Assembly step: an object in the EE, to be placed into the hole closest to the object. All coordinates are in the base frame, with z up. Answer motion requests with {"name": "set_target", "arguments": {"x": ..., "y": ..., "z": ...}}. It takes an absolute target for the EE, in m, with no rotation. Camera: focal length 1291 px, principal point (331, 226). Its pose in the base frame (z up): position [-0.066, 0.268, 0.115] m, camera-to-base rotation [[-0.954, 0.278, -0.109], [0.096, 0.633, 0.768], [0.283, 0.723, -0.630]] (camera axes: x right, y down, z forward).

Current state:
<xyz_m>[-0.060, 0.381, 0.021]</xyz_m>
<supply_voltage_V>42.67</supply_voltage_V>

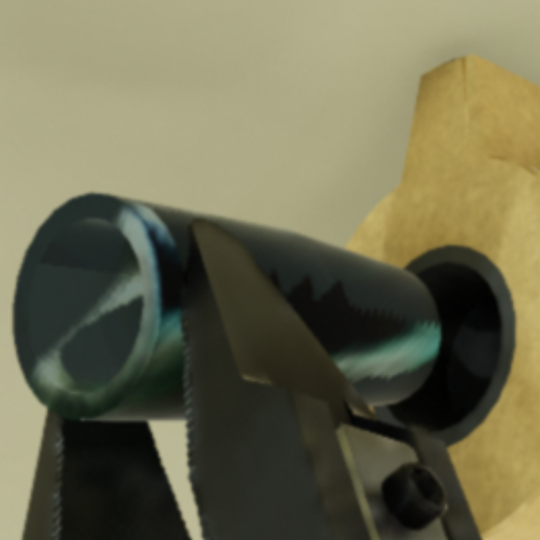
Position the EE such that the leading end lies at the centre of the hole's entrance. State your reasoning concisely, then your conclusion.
Now at [-0.060, 0.381, 0.021]
Move by [-0.007, 0.004, 0.002]
x: -0.060 - 0.007 = -0.067
y: 0.381 + 0.004 = 0.385
z: 0.021 + 0.002 = 0.023
=> {"name": "set_target", "arguments": {"x": -0.067, "y": 0.385, "z": 0.023}}
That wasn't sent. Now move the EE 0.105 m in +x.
{"name": "set_target", "arguments": {"x": 0.045, "y": 0.381, "z": 0.021}}
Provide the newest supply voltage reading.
42.67 V
